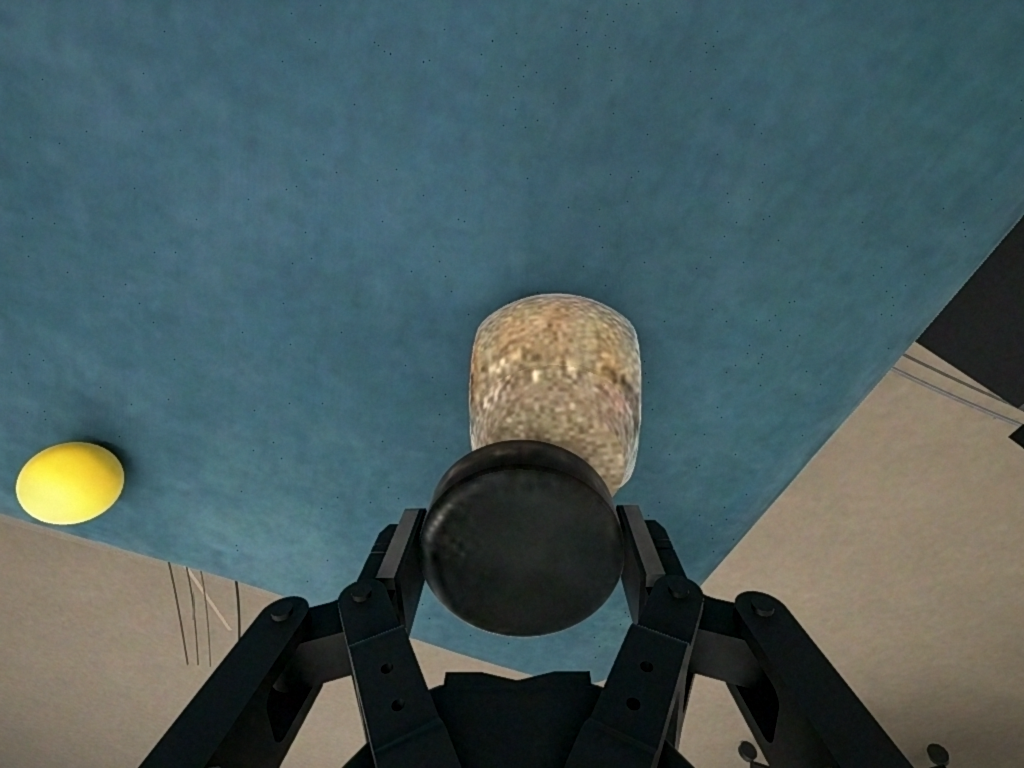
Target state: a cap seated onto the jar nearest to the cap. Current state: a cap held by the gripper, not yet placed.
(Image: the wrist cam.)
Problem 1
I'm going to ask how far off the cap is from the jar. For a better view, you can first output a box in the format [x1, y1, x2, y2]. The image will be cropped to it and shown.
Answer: [400, 370, 700, 670]
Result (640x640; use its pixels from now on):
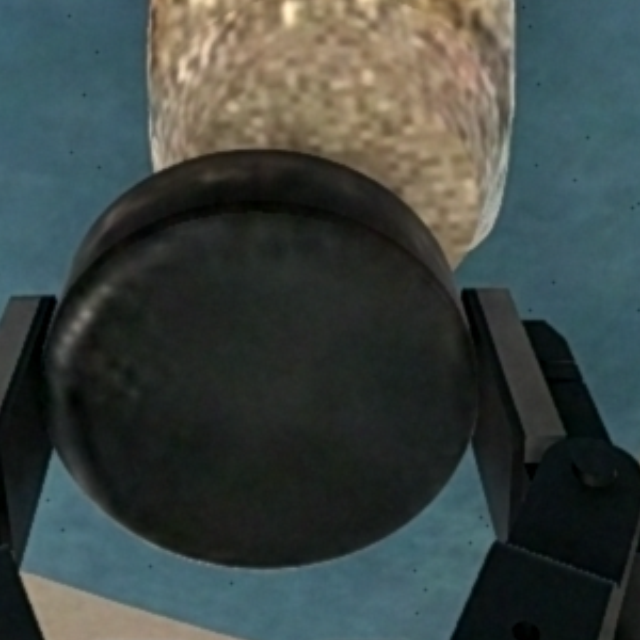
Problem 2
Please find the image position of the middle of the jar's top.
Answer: (326, 208)
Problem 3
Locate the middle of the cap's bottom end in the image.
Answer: (259, 327)
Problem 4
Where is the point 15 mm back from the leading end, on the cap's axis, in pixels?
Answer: (258, 386)
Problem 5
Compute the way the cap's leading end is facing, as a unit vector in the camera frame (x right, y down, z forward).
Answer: [0.03, -0.33, 0.94]
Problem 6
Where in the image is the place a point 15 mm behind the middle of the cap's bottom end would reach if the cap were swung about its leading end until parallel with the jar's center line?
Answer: (252, 399)
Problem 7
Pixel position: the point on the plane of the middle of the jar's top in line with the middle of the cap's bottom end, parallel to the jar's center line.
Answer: (268, 238)
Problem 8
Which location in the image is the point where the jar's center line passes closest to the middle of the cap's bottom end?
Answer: (324, 295)
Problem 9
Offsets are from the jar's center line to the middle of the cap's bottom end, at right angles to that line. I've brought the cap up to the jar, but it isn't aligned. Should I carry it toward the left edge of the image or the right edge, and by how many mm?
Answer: The right edge, 10.1 mm
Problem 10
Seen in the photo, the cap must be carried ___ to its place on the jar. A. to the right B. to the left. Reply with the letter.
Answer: A
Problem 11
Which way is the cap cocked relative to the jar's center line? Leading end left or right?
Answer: left
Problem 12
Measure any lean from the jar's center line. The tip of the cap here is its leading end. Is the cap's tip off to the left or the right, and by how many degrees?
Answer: The left, 3°
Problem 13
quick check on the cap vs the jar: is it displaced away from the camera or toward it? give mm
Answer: away from the camera, 8.0 mm
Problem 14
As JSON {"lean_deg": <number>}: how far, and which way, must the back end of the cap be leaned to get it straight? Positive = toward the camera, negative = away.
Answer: {"lean_deg": -9}
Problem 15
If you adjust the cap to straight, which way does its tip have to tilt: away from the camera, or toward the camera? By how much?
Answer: Toward the camera, 9 degrees
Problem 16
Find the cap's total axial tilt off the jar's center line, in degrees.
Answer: 10°
